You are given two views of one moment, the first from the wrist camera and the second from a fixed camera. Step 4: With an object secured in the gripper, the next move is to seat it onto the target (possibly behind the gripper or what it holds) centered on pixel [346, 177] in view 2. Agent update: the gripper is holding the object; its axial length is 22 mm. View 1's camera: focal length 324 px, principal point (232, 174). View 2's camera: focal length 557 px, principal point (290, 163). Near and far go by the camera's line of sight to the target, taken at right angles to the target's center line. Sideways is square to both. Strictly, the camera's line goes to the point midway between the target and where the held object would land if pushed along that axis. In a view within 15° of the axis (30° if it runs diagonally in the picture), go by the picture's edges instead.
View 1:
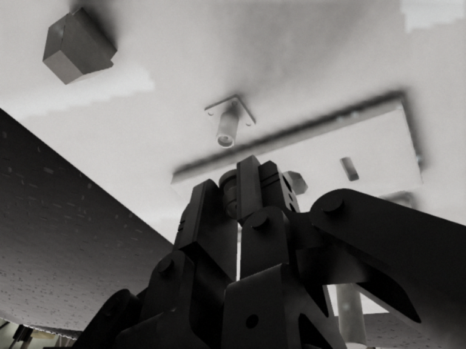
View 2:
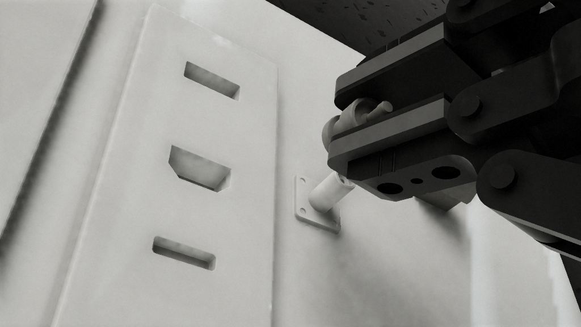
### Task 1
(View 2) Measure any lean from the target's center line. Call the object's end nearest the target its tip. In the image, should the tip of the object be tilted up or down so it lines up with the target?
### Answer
down

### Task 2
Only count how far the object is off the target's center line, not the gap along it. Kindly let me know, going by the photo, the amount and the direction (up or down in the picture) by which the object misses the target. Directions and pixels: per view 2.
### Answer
Up, 8.5 mm

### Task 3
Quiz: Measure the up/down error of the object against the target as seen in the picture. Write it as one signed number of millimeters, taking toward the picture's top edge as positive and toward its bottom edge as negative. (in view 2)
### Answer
+8.5 mm

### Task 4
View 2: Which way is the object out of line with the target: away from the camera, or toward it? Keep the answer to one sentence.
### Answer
It is out of line toward the camera.

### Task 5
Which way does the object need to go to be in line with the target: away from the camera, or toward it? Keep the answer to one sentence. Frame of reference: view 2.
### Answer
It needs to go away from the camera.

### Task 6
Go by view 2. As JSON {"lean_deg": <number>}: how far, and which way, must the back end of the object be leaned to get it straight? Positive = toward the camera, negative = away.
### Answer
{"lean_deg": -14.9}

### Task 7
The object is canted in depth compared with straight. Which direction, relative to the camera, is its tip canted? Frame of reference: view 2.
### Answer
Away from the camera

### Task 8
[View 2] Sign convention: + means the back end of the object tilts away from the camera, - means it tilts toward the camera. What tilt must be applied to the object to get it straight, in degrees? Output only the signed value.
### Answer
+14.9
